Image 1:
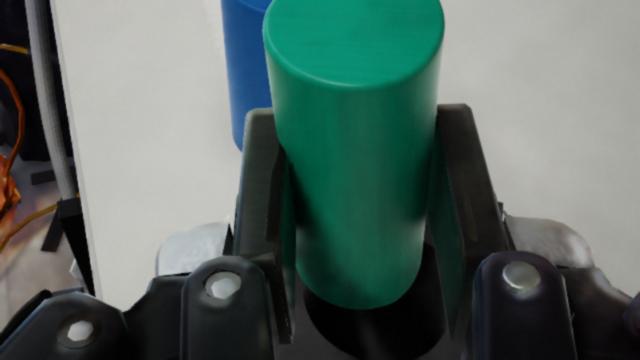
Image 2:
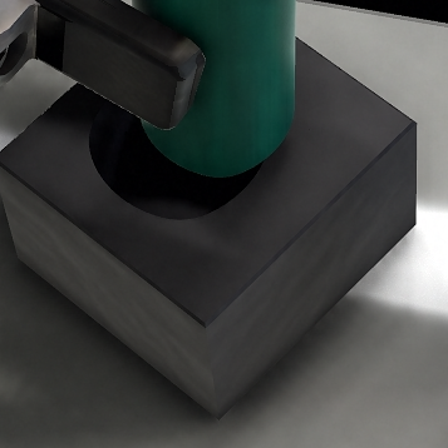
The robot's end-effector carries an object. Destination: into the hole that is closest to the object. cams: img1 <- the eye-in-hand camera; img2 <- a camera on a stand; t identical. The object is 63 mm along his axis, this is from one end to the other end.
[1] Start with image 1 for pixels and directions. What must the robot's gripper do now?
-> Swing the object's top 5° right, pivoting on its lower end. Move the object 5.6 mm right and 4.6 mm towards the camera. Then slide it straight in.

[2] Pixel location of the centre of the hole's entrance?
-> [380, 290]

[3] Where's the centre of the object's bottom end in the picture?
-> [359, 253]

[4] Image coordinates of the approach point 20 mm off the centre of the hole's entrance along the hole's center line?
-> [389, 238]

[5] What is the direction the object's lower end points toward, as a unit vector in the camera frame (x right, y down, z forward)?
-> [0.05, 0.63, 0.78]

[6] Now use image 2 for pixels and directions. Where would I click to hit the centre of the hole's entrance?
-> [180, 140]

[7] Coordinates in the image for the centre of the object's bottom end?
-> [217, 116]

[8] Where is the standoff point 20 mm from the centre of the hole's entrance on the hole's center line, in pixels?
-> [171, 79]

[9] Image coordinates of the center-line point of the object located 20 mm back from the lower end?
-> [215, 46]

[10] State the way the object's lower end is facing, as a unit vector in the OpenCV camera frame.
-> [0.02, 0.55, 0.83]

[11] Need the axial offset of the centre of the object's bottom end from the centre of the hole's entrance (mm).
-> 6.0

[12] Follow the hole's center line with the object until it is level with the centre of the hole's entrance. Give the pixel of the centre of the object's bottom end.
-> [219, 134]

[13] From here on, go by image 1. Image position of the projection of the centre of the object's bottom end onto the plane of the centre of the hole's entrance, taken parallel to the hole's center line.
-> [357, 268]
